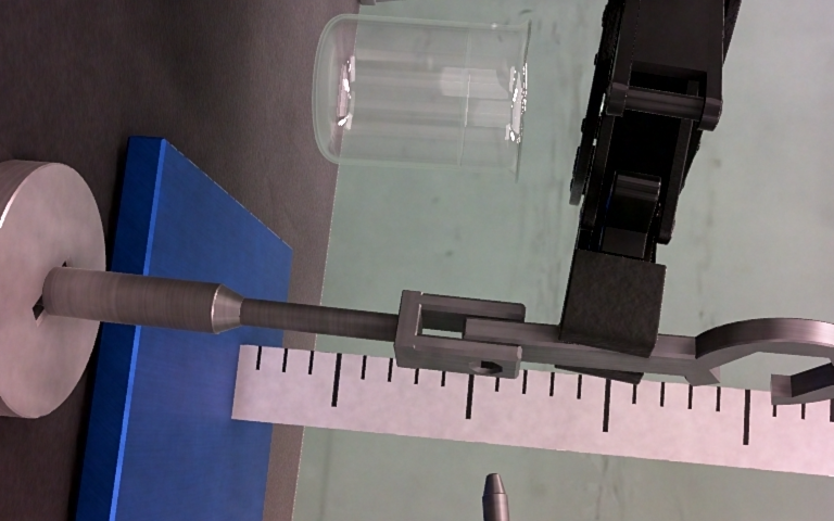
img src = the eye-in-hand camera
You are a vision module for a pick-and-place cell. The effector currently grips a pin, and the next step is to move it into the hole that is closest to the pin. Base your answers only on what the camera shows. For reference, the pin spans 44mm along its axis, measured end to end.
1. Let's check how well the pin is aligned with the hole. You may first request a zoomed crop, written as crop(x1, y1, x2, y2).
crop(410, 281, 650, 521)
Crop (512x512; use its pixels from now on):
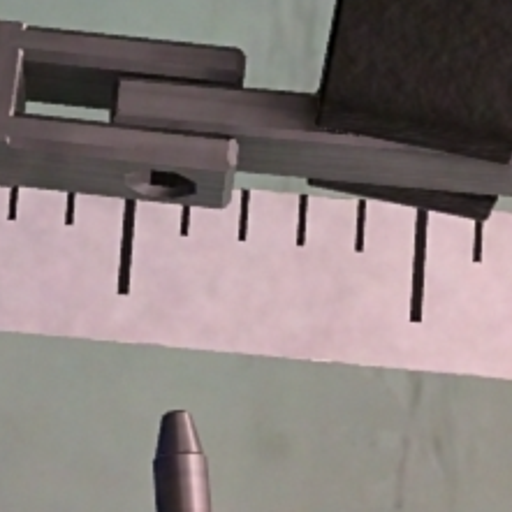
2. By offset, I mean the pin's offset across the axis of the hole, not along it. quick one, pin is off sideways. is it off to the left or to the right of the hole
to the right
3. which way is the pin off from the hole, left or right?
right
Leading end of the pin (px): (176, 413)
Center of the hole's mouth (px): (160, 183)
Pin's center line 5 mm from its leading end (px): (180, 467)
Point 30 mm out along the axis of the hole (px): (126, 492)
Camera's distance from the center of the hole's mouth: 19.8 cm
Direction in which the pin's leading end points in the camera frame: [-0.04, -0.89, 0.46]
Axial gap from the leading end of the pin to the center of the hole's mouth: 22.3 mm
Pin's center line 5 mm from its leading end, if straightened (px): (170, 467)
